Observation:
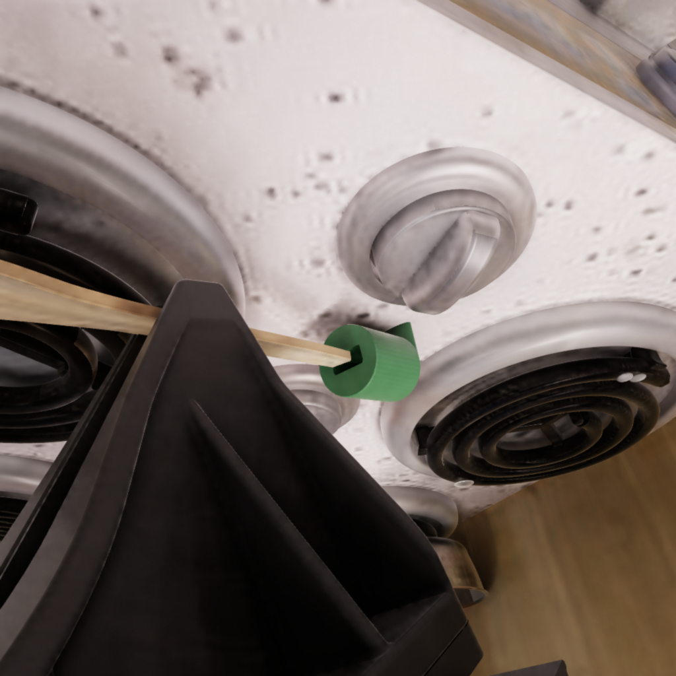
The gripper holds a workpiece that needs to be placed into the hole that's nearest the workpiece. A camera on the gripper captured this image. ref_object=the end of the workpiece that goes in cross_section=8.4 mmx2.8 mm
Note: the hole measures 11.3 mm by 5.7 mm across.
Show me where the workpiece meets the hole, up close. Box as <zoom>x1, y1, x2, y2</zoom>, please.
<zoom>260, 300, 370, 410</zoom>
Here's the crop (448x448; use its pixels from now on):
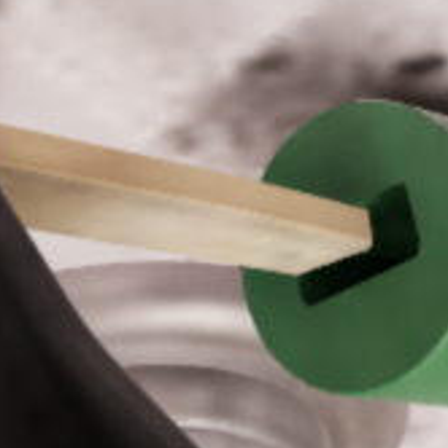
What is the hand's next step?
Turn the workpiece 5° counterclockwise, as seen from its tail end. Then push it straight in.
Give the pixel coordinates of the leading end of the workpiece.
[329, 243]
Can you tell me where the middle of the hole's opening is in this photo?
[353, 245]
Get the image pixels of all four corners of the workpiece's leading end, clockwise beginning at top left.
[286, 240], [368, 209], [374, 246], [291, 276]
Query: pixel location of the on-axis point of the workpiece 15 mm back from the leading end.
[188, 215]
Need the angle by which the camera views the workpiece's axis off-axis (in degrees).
39
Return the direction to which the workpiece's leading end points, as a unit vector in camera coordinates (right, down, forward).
[0.62, 0.16, 0.77]
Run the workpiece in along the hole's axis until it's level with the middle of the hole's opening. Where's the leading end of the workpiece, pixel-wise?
[355, 248]
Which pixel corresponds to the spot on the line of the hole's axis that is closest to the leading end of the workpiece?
[328, 240]
